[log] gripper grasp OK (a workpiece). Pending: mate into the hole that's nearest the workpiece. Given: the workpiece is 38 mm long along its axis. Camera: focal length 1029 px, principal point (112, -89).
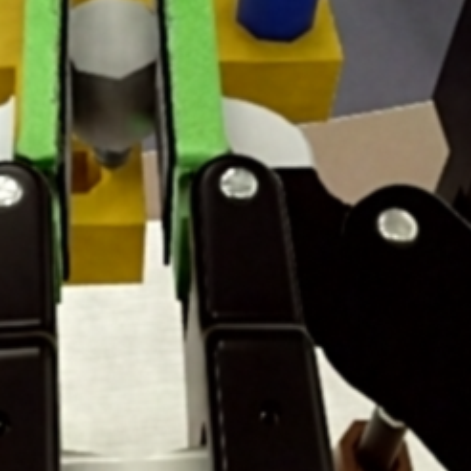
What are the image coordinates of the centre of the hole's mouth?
(77, 167)

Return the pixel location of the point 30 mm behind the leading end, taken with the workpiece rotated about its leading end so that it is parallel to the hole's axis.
(113, 54)

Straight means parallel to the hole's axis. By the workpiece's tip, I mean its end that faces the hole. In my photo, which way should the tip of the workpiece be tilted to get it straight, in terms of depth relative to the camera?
Toward the camera

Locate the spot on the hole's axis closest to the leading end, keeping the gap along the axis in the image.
(77, 162)

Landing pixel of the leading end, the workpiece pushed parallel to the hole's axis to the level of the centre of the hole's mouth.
(112, 167)

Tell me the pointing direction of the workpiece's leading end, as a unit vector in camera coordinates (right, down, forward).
[0.00, 0.70, 0.71]

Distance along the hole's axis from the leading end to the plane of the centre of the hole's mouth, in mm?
1 mm

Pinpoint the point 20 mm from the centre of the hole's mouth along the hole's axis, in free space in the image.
(75, 97)

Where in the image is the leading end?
(112, 163)
